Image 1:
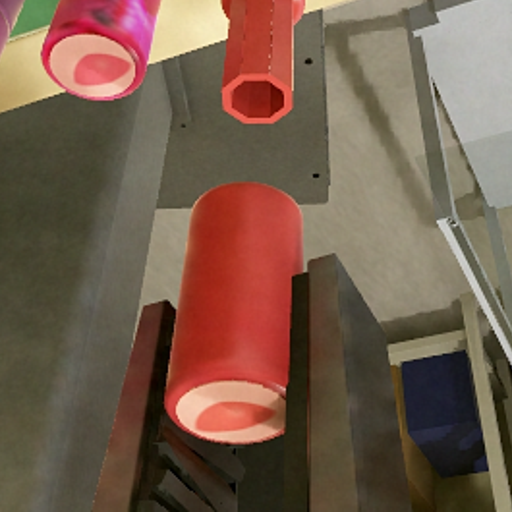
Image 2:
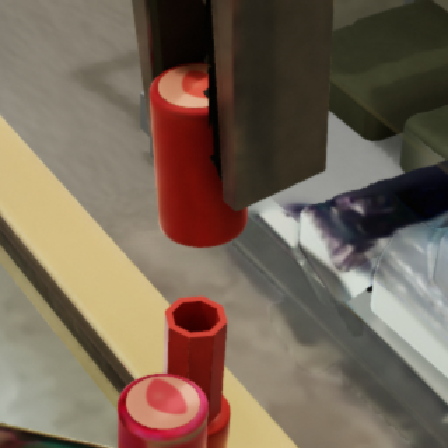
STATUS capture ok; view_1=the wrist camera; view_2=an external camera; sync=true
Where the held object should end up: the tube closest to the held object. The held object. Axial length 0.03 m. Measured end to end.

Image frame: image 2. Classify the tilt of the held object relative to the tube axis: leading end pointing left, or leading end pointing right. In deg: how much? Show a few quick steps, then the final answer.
Leading end at (203, 220)
30 mm back along its center line: (197, 86)
If it were straight, that would be at (209, 85)
The difference has a component of 12.3 px left
At about 5.71 px/mm, that's 12.3 / 5.71 = 2.2 mm
Its tail end leans asin(2.2 / 30) = 4° that way, so its leading end points right
So: right, 4°

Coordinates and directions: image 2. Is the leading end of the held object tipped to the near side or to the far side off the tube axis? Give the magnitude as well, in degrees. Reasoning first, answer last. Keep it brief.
If it were straight, the held object would be seen about 52° from end-on
It's seen about 51° from end-on
Its tail end leans 52 - 51 = 1° to the near side, so its leading end points to the far side
So: far side, 1°
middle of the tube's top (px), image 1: (257, 99)
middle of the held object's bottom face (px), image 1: (246, 218)
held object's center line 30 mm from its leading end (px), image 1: (233, 411)
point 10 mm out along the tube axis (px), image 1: (254, 142)
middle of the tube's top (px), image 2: (196, 316)
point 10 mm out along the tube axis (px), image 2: (198, 279)
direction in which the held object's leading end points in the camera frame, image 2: [0.03, 0.73, 0.69]
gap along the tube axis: 25.0 mm
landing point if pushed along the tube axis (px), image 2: (198, 317)
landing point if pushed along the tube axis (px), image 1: (254, 101)
